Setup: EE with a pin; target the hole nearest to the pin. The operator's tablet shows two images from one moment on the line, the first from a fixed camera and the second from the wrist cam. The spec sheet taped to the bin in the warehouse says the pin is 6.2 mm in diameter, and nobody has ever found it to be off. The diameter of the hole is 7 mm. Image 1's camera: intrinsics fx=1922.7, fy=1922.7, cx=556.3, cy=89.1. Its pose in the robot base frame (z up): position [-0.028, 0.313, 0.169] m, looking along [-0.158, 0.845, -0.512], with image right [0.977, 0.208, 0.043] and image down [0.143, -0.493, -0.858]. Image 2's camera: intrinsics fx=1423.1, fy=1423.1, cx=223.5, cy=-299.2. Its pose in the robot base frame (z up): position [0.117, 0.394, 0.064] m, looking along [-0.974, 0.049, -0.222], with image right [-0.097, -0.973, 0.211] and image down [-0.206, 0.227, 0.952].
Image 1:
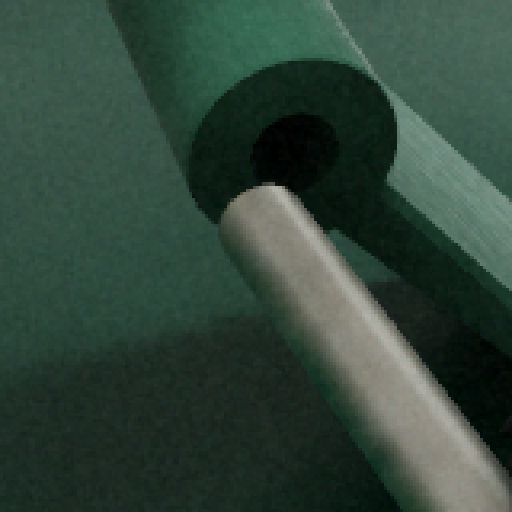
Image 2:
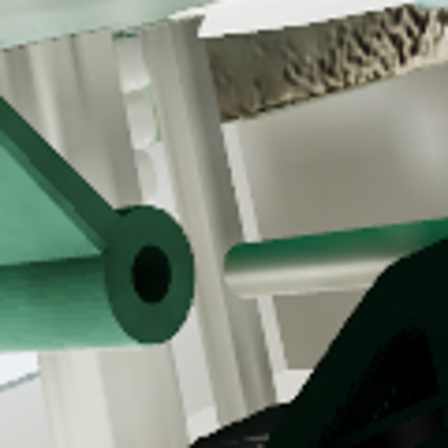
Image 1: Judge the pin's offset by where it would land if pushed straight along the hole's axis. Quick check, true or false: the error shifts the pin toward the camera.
True
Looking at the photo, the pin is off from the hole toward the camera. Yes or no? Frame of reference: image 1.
Yes
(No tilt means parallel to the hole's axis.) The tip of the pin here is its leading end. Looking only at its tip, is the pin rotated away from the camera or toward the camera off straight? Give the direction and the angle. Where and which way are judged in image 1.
Toward the camera, 5°
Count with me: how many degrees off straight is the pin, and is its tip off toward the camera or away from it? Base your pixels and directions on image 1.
5 degrees, toward the camera.
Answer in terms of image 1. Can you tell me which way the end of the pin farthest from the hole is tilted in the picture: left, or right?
Right
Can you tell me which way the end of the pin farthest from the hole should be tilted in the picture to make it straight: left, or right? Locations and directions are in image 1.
Left
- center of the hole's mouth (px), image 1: (295, 153)
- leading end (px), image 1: (255, 217)
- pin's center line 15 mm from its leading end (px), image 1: (347, 344)
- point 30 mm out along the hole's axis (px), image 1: (429, 400)
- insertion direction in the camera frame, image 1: [-0.38, -0.49, 0.78]
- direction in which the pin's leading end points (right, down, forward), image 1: [-0.50, -0.49, 0.71]
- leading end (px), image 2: (238, 270)
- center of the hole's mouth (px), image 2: (151, 274)
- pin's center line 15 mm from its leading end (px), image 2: (323, 261)
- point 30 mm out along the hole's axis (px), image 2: (344, 256)
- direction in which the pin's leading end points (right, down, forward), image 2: [-0.65, 0.34, 0.68]
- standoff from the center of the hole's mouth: 9.4 mm
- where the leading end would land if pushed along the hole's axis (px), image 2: (183, 275)
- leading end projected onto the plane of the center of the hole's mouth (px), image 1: (222, 148)
